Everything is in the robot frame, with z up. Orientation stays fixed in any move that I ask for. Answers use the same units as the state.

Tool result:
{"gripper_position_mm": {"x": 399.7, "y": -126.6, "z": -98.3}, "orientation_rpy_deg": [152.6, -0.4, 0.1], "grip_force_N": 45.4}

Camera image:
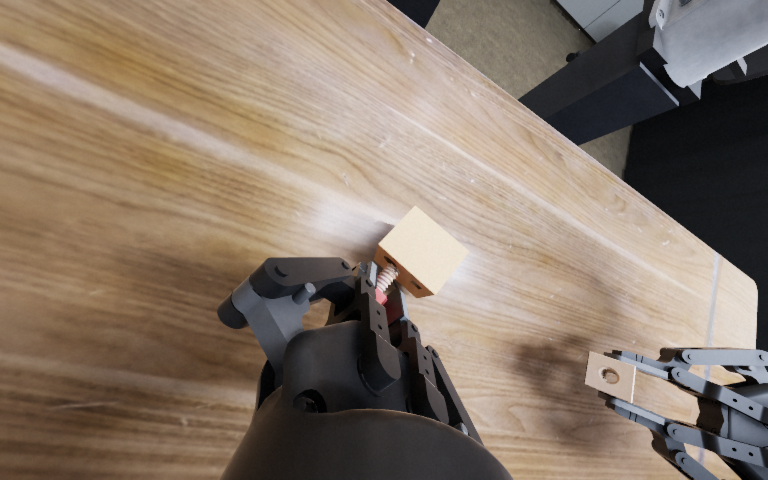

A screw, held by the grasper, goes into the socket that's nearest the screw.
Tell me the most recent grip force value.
45.4 N
